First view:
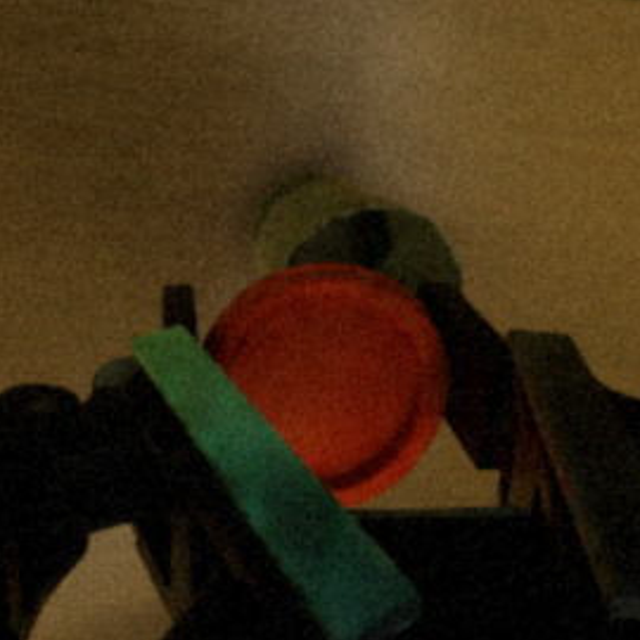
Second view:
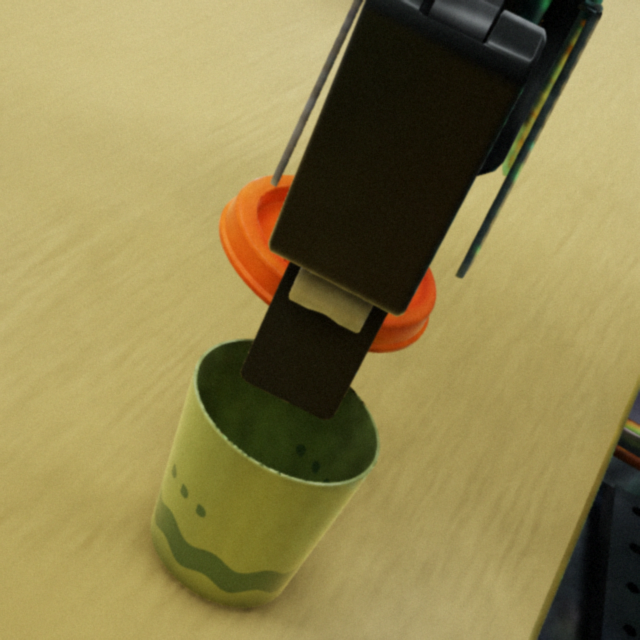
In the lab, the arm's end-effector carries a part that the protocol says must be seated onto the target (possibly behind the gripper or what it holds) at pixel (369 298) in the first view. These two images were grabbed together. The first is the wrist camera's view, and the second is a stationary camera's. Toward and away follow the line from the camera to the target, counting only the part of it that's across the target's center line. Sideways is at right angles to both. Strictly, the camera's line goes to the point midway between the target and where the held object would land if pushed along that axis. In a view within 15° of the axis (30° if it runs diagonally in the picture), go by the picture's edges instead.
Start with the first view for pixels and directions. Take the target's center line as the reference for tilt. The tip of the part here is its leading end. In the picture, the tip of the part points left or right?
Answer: left

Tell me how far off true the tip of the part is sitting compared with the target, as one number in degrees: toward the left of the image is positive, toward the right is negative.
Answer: 2.3°

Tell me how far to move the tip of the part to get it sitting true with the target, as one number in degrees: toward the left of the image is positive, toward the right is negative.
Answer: -2.3°

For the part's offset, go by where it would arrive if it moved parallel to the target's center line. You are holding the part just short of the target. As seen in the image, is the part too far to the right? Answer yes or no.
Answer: No

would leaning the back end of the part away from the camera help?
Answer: yes
